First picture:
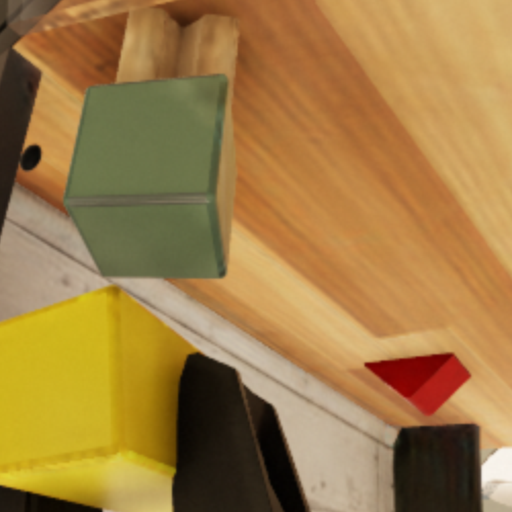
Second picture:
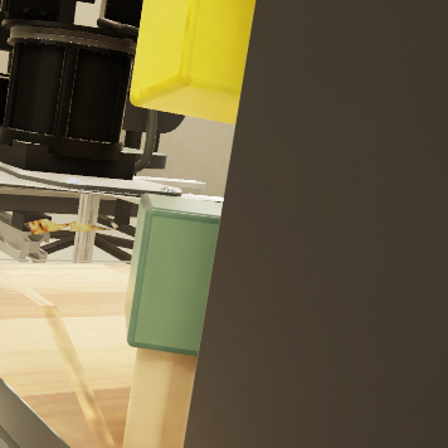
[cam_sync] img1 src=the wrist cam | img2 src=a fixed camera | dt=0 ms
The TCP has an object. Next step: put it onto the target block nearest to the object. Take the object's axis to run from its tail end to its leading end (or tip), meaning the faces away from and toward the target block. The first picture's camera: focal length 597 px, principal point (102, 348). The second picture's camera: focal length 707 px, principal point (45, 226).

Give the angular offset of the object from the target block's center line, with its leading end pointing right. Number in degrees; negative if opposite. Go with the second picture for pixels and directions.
2.0
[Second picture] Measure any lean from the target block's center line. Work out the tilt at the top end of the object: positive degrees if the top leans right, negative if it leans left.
-2.0°
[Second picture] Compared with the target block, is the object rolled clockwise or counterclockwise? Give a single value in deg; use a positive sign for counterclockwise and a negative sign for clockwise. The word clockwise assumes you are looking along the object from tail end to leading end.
19.1
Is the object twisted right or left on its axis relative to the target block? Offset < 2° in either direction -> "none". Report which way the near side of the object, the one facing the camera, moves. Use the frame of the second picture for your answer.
right
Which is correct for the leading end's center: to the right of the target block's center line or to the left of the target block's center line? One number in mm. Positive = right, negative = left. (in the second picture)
12.3
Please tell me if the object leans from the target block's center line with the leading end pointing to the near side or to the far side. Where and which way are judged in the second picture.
near side
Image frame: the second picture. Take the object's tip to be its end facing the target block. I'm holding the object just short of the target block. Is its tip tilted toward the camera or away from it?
Toward the camera.
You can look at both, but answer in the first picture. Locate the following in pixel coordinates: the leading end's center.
(135, 358)
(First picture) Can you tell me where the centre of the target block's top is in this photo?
(148, 245)
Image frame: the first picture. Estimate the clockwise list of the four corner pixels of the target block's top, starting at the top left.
(58, 201), (216, 199), (226, 282), (98, 279)
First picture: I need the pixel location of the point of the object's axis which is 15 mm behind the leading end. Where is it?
(137, 428)
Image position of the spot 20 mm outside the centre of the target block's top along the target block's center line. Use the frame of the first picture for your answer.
(135, 335)
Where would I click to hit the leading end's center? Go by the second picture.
(285, 120)
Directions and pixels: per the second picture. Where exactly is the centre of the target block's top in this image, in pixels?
(210, 207)
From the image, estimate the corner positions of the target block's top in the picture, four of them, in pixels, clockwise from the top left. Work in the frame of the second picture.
(141, 191), (266, 207), (295, 226), (144, 206)
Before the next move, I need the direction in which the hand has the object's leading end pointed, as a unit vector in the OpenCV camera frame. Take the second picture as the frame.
[-0.13, 0.99, -0.01]
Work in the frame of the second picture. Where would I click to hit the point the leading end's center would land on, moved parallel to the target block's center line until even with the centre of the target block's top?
(268, 216)
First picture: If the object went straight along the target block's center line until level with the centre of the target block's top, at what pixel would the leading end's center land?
(147, 274)
